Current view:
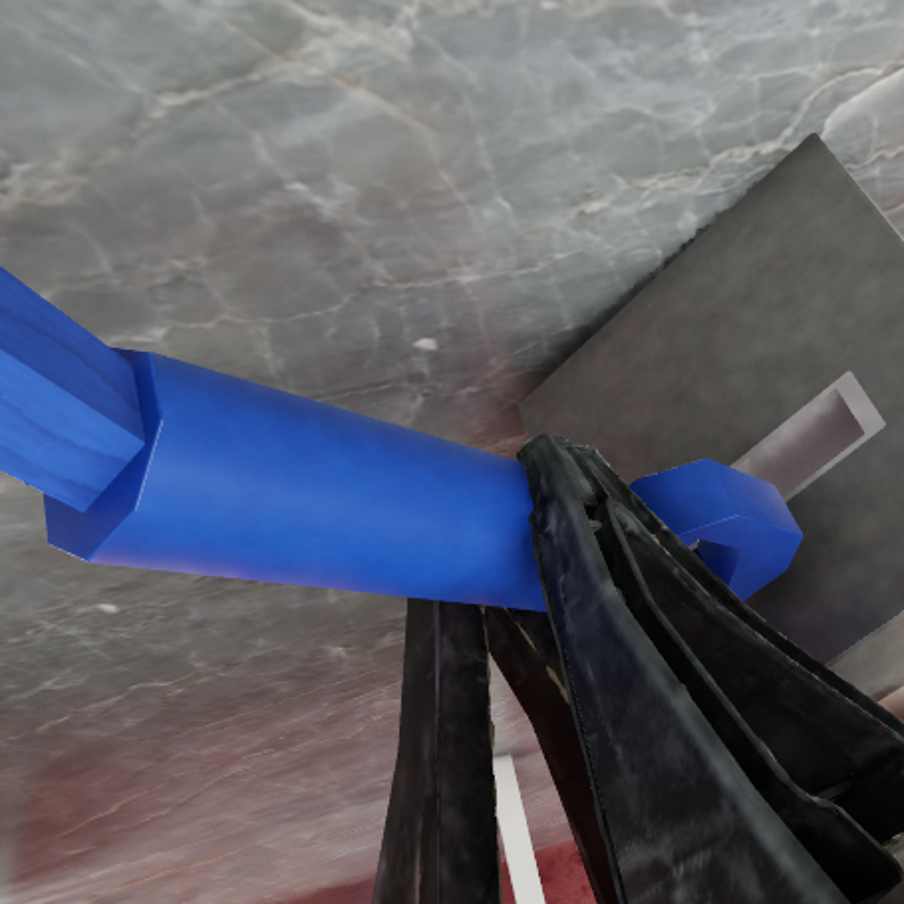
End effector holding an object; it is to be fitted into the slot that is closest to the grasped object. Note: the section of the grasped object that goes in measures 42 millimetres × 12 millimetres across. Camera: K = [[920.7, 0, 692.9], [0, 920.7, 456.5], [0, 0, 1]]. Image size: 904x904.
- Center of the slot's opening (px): [769, 474]
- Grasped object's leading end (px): [728, 577]
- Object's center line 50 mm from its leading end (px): [565, 544]
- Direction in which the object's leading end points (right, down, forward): [0.53, 0.21, 0.82]
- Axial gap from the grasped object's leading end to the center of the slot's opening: 5.5 mm
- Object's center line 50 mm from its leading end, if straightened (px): [552, 513]

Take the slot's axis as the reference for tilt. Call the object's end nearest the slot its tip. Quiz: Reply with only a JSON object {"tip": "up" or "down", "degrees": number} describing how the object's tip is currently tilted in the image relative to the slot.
{"tip": "up", "degrees": 3.7}

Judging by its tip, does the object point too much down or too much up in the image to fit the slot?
up

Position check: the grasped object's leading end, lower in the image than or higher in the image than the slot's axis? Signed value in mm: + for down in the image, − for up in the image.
22.6

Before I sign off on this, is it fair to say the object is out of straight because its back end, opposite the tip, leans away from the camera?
No

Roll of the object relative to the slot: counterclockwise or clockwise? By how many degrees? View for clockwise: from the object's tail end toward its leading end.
Clockwise, 0.8 degrees
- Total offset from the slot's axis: 23.2 mm
